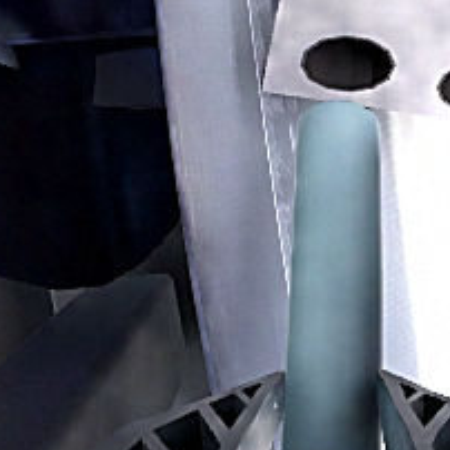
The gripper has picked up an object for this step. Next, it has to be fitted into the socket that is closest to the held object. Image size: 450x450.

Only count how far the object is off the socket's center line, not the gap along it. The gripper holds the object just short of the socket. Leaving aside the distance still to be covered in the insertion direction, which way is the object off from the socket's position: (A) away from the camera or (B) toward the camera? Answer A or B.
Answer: A
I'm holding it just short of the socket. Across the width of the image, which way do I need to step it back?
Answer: To the right.
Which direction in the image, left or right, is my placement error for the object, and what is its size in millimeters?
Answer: Left, 1.5 mm
